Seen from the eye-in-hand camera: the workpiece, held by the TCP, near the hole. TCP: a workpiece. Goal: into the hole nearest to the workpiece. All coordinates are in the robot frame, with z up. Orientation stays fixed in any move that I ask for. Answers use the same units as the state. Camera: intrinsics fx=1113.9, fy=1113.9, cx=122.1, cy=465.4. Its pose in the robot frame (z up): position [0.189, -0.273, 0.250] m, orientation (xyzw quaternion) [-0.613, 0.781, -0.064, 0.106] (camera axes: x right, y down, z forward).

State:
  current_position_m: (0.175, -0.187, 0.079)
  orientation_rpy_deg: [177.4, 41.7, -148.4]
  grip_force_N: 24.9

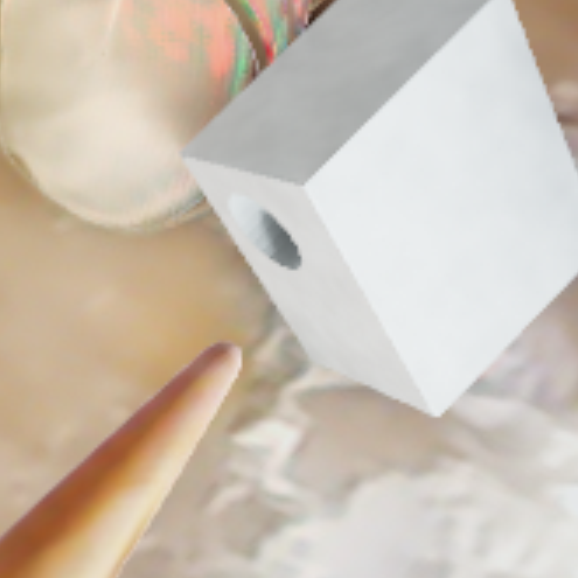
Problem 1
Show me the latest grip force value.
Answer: 24.9 N
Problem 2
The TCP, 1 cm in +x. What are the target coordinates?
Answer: (0.185, -0.187, 0.079)
